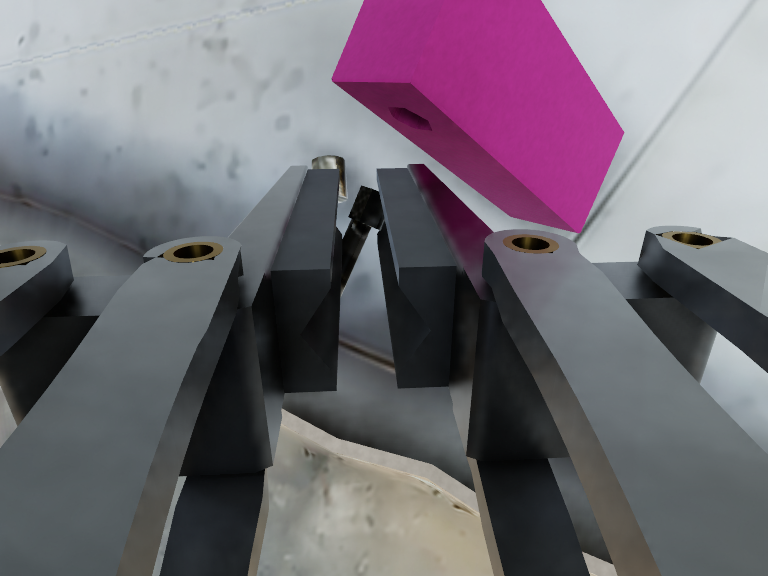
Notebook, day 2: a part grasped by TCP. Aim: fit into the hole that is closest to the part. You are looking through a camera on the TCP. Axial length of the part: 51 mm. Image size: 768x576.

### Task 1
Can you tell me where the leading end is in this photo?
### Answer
(377, 192)

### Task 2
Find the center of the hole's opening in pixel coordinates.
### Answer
(410, 118)

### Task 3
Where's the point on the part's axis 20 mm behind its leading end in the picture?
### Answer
(346, 266)

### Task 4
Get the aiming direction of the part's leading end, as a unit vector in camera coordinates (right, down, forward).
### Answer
[0.40, -0.91, -0.08]

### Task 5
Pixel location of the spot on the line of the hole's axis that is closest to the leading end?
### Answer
(378, 193)

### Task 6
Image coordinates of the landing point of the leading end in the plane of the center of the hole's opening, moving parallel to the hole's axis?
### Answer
(410, 116)

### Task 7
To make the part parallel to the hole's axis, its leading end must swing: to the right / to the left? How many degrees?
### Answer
0 deg

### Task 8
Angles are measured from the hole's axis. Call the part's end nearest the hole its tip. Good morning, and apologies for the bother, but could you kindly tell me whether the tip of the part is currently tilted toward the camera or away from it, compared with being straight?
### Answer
Toward

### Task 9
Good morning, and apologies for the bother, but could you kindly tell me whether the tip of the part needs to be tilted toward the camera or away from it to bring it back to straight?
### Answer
Away

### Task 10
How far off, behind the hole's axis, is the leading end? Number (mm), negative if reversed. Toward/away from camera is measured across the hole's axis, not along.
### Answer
-2.0

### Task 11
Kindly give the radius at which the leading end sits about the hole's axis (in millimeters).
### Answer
2.0 mm
